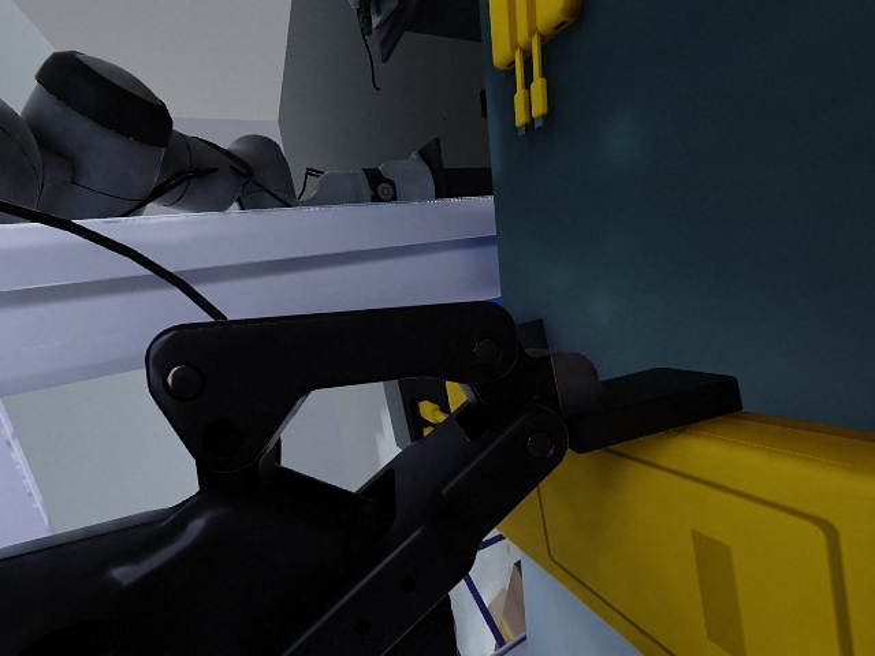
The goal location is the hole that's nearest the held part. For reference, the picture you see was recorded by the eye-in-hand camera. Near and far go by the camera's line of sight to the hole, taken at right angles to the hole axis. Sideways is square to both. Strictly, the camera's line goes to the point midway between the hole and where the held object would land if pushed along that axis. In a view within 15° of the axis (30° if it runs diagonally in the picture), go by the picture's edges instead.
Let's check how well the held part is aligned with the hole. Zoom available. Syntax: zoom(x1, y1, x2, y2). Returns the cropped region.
zoom(340, 320, 480, 460)
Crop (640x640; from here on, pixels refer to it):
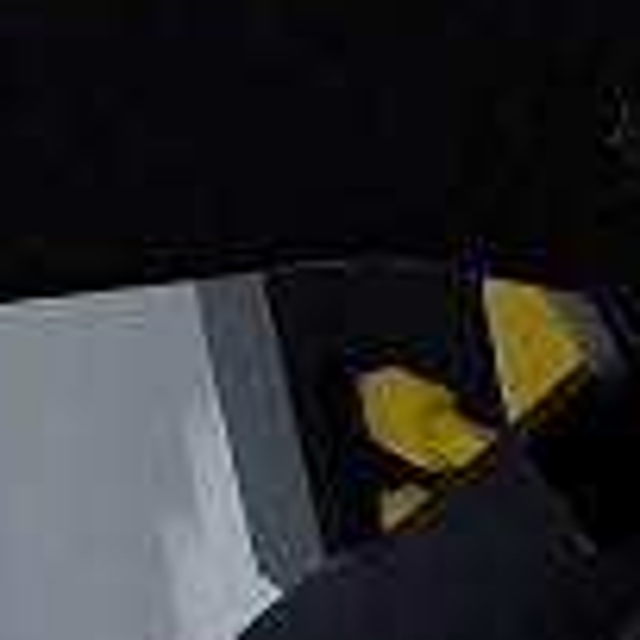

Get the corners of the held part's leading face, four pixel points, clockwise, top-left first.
(350, 374), (366, 369), (397, 531), (381, 536)

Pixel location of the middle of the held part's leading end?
(373, 453)

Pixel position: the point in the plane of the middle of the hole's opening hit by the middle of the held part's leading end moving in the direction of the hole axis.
(341, 438)

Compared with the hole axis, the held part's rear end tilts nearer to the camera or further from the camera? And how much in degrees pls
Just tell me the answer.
Further, 1°

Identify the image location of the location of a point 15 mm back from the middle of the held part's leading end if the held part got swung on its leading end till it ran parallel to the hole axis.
(418, 473)

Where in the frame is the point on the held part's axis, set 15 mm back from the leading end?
(418, 477)

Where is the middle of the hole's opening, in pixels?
(358, 449)

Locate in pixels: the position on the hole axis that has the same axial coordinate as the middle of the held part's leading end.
(391, 464)

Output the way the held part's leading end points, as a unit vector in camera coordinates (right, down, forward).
[-0.42, 0.03, 0.91]

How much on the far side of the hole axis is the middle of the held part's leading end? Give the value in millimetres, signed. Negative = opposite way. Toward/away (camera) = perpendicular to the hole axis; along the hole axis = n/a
-3.0
